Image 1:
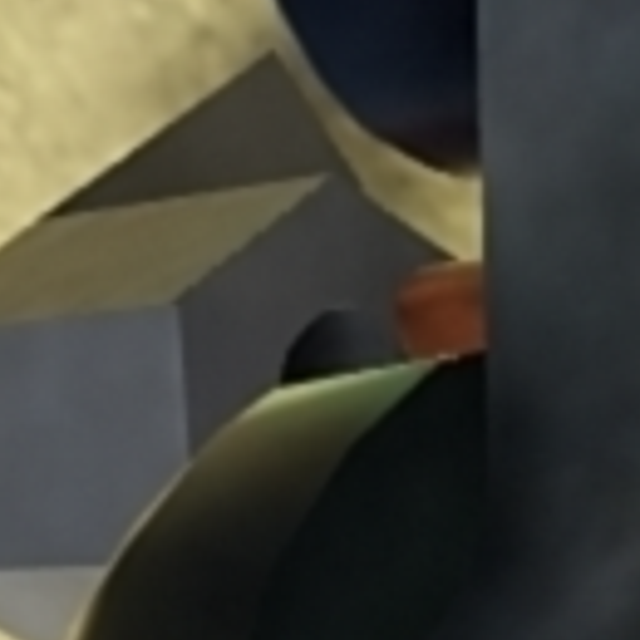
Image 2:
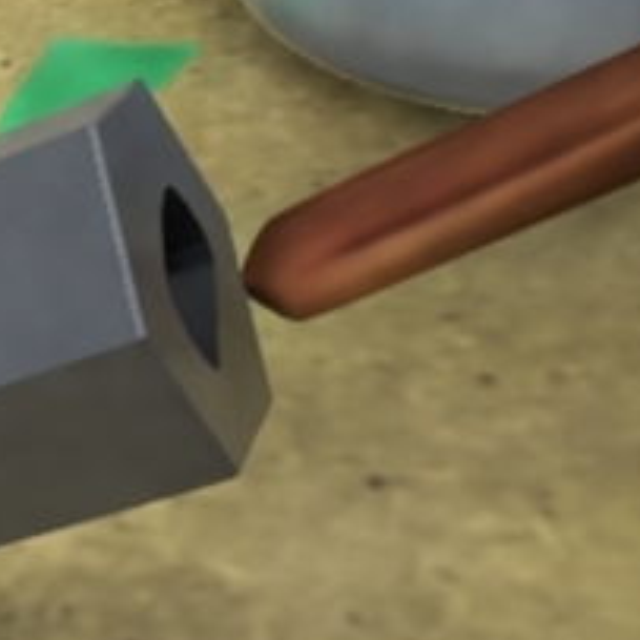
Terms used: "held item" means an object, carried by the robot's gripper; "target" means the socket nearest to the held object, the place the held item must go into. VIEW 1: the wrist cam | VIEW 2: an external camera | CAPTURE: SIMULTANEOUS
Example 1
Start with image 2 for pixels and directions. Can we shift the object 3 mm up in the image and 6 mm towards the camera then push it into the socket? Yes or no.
No. Tilt the object's tail end 5 degrees down in the image, pivoting on its leading end. Then make that move, and guide it straight in.
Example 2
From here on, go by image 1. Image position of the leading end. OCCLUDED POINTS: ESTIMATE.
[416, 343]
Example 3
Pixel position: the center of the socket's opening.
[357, 421]
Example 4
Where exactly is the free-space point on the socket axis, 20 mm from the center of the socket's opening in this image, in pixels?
[538, 408]
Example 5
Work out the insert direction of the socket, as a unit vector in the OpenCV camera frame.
[-0.69, 0.05, 0.72]
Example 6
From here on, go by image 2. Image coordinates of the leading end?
[246, 285]
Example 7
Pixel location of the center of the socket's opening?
[189, 270]
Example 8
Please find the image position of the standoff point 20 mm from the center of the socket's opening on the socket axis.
[416, 192]
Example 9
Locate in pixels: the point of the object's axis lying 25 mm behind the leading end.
[518, 163]
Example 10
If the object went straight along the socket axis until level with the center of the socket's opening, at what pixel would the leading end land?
[218, 295]
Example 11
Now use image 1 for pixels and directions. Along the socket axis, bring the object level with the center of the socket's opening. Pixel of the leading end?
[394, 345]
